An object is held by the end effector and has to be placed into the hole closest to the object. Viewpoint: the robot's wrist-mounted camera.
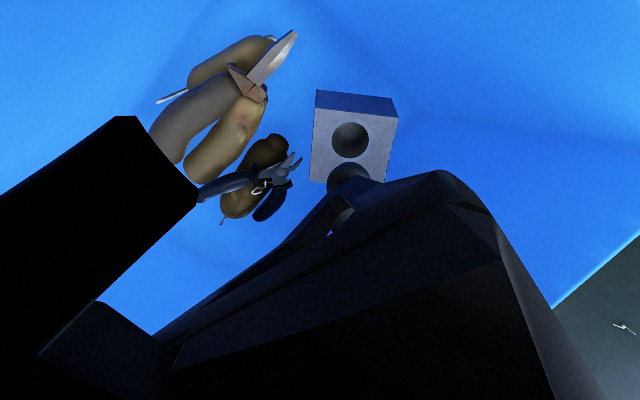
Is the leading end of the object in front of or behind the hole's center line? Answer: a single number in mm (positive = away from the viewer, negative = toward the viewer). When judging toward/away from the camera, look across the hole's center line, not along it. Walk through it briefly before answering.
Leading end at (350, 176), hole at (349, 140)
Gap along the axis ≈ 46.7 mm
Pushed straight in, it lands at (352, 139)
Its miss has a component of 1.1 px toward the viewer
Scale that way ≈ 1.71 px/mm
Offset = 1.1 / 1.71 = 0.6 mm
=> -0.6
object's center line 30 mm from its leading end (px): (346, 213)
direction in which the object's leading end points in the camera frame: [0.12, -0.50, 0.86]
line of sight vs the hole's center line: 20°
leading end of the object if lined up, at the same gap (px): (347, 177)
